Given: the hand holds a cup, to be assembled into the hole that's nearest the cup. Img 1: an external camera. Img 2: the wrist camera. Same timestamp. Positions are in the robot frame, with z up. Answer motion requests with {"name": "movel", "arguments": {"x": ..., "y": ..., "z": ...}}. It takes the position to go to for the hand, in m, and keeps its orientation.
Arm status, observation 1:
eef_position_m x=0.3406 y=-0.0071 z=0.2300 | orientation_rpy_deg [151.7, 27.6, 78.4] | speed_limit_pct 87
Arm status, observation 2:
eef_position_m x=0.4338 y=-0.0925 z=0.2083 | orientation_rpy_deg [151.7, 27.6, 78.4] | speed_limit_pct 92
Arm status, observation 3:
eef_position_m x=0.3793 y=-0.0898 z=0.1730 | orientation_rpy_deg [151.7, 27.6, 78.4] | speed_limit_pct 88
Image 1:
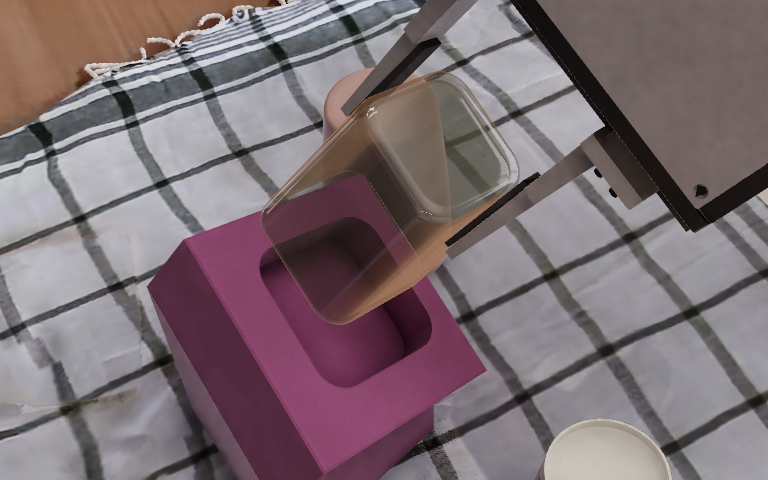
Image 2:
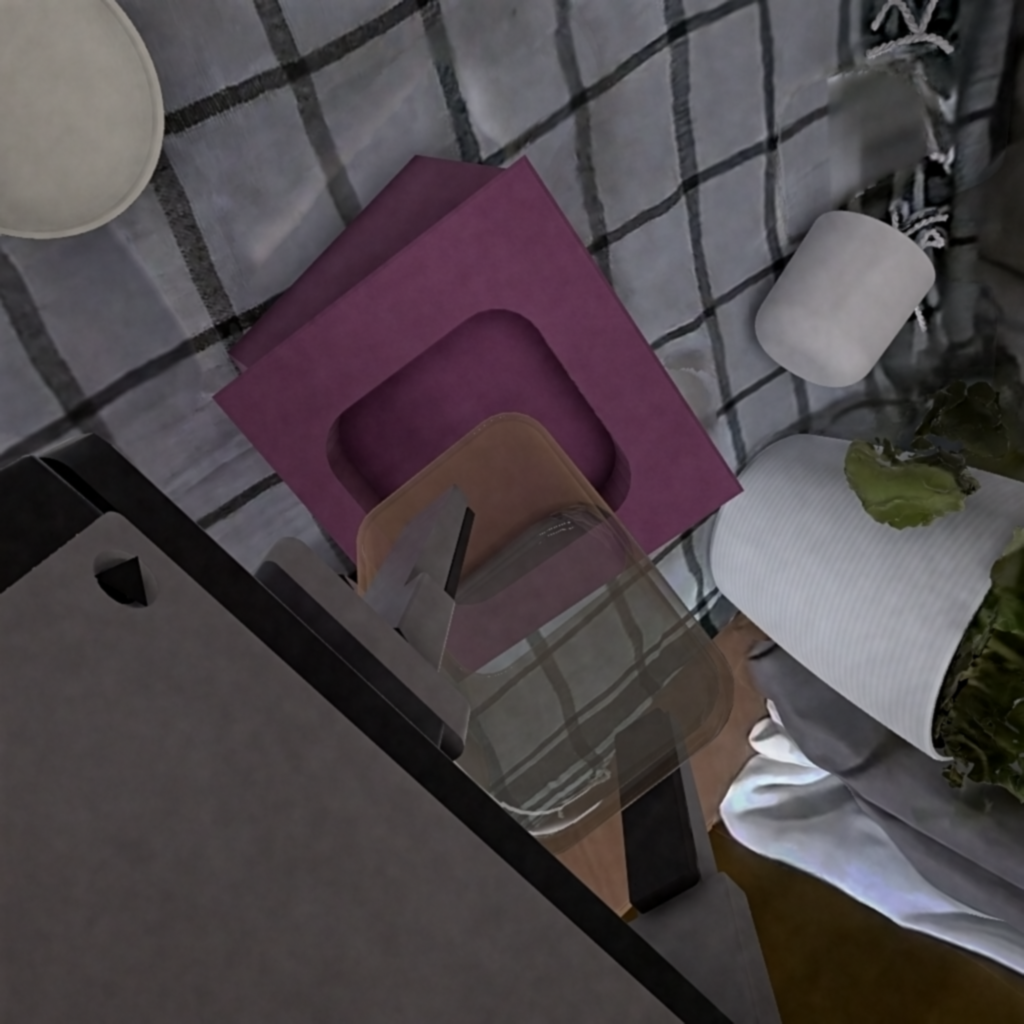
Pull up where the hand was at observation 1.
x=0.3406 y=-0.0071 z=0.2300
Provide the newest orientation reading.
[151.7, 27.6, 78.4]
